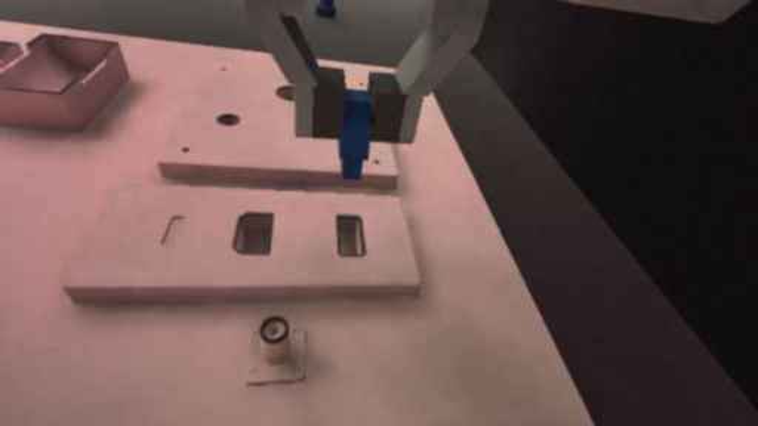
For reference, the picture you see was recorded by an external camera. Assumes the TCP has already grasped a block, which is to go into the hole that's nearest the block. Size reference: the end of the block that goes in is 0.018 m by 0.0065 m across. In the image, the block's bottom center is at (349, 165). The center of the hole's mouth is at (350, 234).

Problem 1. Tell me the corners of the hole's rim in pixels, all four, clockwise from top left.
(338, 216), (358, 217), (362, 254), (340, 253)
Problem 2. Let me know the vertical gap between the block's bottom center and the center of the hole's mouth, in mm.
30
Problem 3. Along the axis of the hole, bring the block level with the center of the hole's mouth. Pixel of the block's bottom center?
(341, 224)
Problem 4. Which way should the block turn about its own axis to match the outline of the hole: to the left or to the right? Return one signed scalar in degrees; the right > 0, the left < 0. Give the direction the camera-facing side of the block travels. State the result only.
0
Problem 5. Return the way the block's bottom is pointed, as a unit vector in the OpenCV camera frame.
[-0.13, 0.77, 0.63]
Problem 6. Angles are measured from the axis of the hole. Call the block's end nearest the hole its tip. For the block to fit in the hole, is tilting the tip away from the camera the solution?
Yes
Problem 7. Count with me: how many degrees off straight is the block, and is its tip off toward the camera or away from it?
4 degrees, toward the camera.
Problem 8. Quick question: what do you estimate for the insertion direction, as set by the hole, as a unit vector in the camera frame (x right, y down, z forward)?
[-0.17, 0.72, 0.68]
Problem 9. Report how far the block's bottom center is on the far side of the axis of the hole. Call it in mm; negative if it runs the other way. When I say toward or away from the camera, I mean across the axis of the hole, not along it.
5
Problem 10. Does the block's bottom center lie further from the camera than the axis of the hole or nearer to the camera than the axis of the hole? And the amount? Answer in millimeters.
5 mm further
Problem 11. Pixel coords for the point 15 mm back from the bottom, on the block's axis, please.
(353, 126)
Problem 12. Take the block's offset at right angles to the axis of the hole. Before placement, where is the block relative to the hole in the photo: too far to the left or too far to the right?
It's too far to the left.
